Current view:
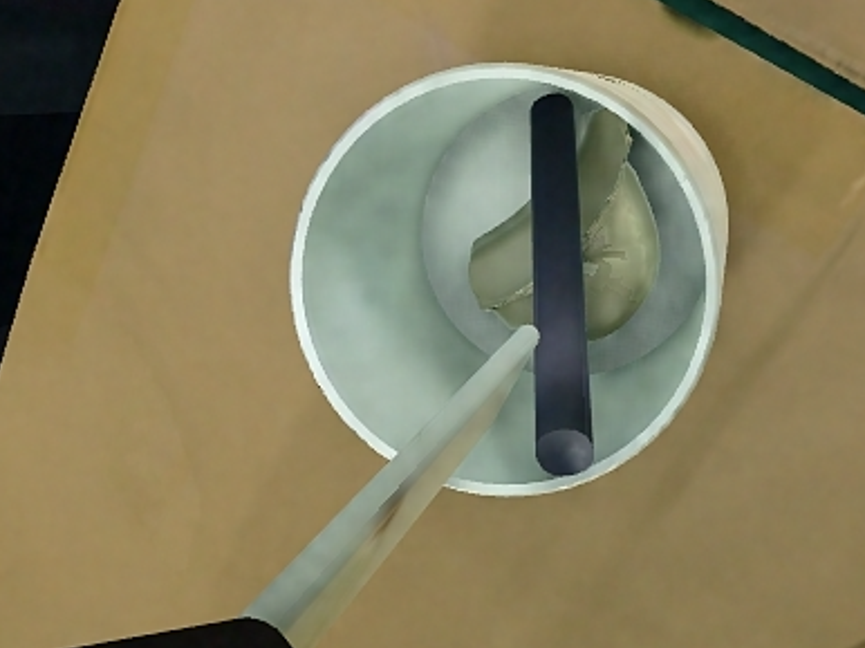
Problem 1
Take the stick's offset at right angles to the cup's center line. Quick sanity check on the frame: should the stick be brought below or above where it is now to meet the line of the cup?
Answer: Above
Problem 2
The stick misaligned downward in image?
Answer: Yes
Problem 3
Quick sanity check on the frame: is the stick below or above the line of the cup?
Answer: Below
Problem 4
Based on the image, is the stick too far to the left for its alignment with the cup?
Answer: No
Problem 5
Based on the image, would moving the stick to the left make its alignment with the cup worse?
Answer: No
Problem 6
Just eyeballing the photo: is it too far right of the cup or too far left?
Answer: It's too far right.
